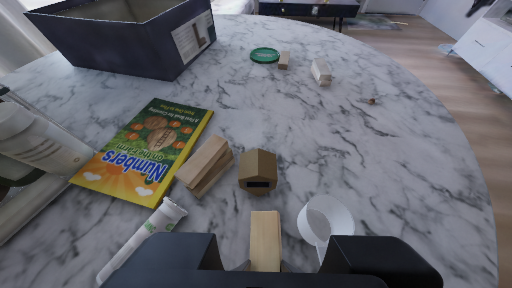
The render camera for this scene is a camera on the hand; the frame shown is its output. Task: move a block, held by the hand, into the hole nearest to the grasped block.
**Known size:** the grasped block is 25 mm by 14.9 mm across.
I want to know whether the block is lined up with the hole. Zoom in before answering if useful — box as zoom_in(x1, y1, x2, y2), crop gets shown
zoom_in(180, 128, 340, 288)
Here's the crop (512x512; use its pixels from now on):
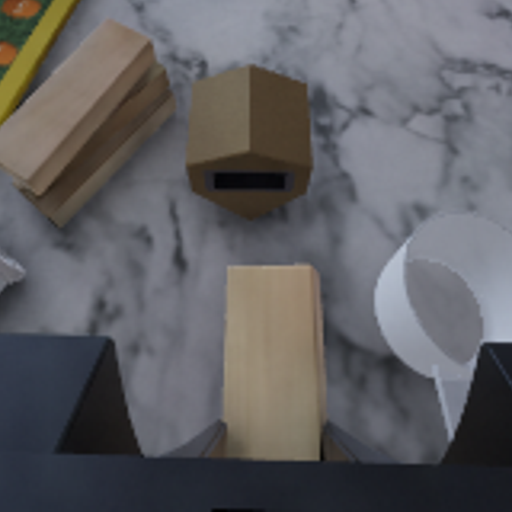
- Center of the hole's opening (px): [249, 181]
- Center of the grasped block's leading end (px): [274, 269]
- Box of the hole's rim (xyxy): [211, 172, 286, 190]
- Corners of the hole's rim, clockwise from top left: [211, 172], [286, 173], [284, 190], [214, 189]
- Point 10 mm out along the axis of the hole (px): [248, 209]
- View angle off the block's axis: 81.9 deg
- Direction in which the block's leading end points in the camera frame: [0.02, -0.85, 0.52]
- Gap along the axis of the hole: 32 mm
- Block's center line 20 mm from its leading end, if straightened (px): [275, 347]
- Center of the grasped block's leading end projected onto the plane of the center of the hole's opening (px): [272, 166]

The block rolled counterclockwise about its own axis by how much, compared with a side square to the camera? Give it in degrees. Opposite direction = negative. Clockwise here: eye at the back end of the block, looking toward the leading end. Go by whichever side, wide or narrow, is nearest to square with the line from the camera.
12.2

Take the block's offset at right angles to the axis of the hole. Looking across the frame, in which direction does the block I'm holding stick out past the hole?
To the right.

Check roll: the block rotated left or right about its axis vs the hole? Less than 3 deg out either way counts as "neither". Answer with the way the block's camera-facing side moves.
Left

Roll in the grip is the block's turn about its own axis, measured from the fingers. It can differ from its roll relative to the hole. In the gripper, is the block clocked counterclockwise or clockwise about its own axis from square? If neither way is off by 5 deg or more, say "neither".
Counterclockwise

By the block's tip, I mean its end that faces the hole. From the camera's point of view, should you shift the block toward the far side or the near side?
The far side

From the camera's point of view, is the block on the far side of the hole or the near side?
The near side

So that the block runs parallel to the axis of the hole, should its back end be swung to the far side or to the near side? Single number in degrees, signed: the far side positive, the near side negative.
-4.5

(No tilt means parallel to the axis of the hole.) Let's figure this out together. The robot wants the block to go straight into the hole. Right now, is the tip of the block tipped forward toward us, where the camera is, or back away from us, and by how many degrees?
Forward toward us, 4.5 degrees.

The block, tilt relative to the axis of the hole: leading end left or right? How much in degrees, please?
0.2 deg right
